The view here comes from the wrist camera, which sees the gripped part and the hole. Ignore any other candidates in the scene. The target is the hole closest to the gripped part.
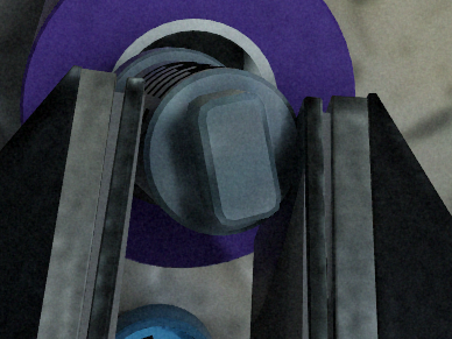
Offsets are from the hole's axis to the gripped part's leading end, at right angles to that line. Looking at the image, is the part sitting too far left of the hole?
Yes
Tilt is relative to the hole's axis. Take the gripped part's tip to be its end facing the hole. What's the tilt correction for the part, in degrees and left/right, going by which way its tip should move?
9° right
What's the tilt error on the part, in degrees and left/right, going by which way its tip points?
9° left
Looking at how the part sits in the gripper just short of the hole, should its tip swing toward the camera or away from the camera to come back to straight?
Its tip should swing 9° toward the camera.
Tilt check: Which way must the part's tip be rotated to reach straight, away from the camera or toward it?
The tip must be rotated 9° toward the camera.
